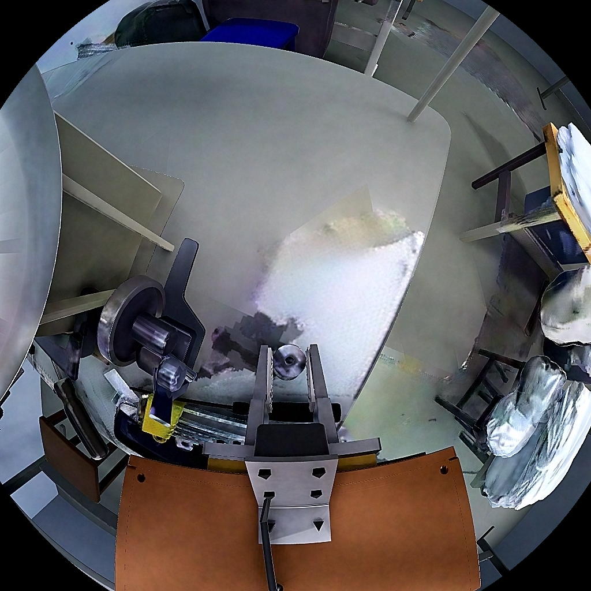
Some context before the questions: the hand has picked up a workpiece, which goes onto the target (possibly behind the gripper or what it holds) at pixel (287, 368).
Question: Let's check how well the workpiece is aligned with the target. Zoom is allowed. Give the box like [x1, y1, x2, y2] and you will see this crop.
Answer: [230, 280, 340, 390]
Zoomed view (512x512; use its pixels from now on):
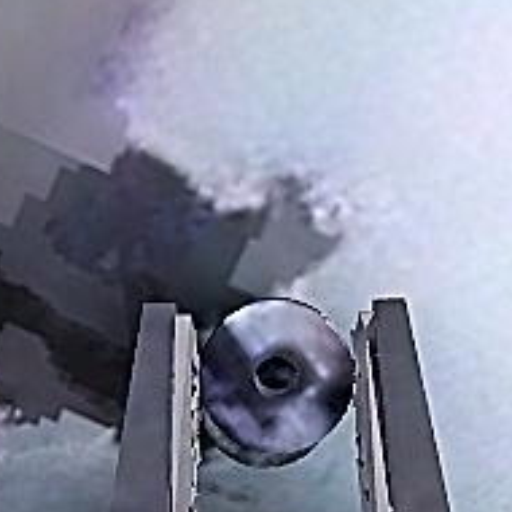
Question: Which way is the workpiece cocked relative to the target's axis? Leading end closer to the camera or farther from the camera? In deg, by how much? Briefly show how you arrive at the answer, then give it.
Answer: Leading end at [276, 370]
10 mm back along its center line: [276, 379]
If it were straight, that would be at [276, 390]
The difference has a component of 10.8 px closer to the camera
At about 6.77 px/mm, that's 10.8 / 6.77 = 1.6 mm
Its rear end leans asin(1.6 / 10) = 9° that way, so its leading end points farther from the camera
Final answer: farther, 9°
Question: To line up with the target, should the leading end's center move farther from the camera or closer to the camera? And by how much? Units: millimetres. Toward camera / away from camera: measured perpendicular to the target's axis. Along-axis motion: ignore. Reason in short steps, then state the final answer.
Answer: Leading end at [276, 370], target at [265, 410]
Gap along the axis ≈ 23.2 mm
Pushed straight on, it lands at [275, 331]
Its miss has a component of 78.2 px closer to the camera
Scale that way ≈ 5.59 px/mm
Offset = 78.2 / 5.59 = 14.0 mm
Final answer: farther, 14.0 mm
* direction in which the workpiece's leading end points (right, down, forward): [-0.03, 0.14, 0.99]
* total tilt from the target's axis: 9°
